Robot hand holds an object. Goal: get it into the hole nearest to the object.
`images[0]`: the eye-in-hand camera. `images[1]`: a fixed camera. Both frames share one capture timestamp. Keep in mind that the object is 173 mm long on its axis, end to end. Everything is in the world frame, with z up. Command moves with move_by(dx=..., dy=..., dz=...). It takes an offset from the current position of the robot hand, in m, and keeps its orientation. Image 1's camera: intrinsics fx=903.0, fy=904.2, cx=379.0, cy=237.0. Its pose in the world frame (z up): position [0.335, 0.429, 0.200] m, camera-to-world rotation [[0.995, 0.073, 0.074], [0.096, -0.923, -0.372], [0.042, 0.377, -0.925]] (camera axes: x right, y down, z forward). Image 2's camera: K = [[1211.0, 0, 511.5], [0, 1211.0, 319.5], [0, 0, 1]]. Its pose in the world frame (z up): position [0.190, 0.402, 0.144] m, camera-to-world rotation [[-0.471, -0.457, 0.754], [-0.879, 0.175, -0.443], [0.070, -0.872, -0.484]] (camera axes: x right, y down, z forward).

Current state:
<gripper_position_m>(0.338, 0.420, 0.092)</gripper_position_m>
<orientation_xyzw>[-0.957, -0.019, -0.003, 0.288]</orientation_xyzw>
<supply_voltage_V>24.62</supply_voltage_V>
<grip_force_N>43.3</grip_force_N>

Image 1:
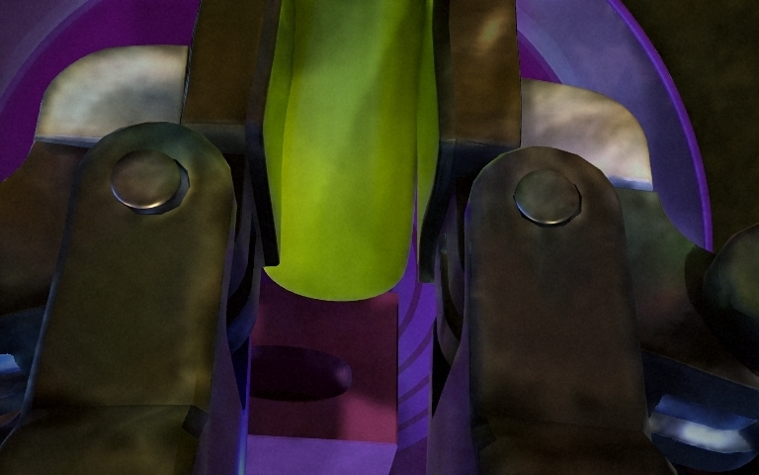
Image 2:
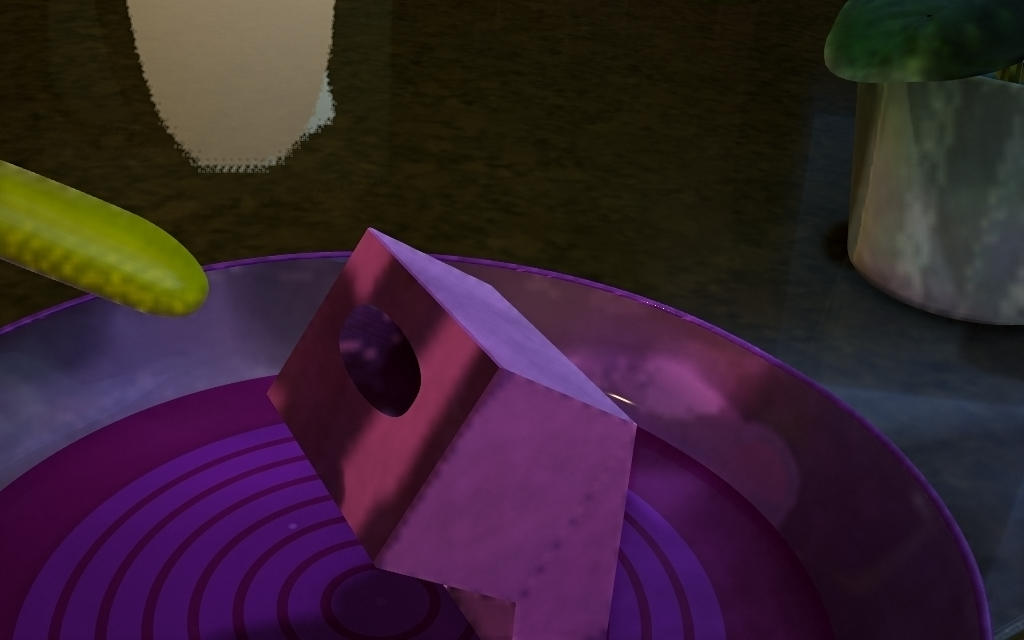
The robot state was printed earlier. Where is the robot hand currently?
(0.338, 0.420, 0.092)

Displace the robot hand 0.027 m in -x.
move_by(dx=-0.027, dy=0.000, dz=0.000)

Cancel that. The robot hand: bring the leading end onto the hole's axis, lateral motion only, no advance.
move_by(dx=-0.007, dy=-0.001, dz=0.002)
